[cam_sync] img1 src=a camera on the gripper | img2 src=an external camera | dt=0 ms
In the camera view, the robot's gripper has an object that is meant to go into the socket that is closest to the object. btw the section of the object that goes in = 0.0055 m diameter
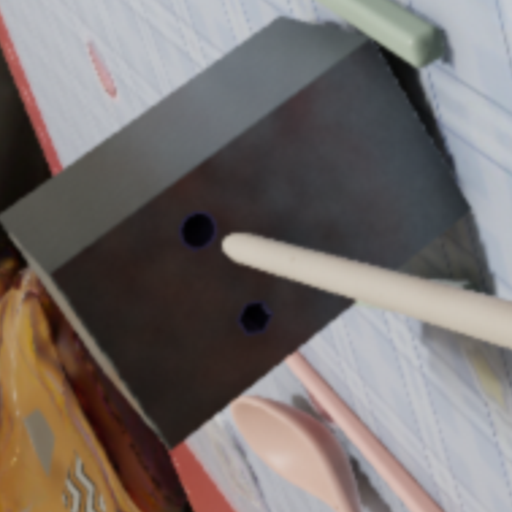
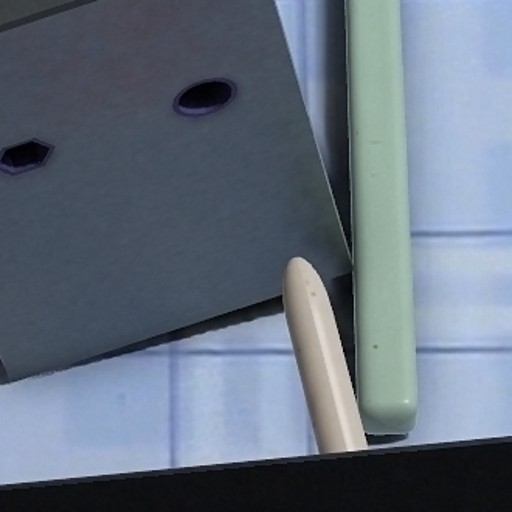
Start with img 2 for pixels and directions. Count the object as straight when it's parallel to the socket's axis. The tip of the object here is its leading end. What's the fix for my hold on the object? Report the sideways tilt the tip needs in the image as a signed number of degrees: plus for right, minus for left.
-4°

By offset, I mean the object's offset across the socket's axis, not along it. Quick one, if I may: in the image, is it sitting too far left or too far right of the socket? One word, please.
right

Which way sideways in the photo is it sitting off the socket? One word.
right

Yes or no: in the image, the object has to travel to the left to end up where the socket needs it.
Yes

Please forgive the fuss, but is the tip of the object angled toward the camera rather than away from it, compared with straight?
Yes

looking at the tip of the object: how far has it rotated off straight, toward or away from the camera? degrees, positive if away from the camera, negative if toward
-12°

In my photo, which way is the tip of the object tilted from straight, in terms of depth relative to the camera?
Toward the camera
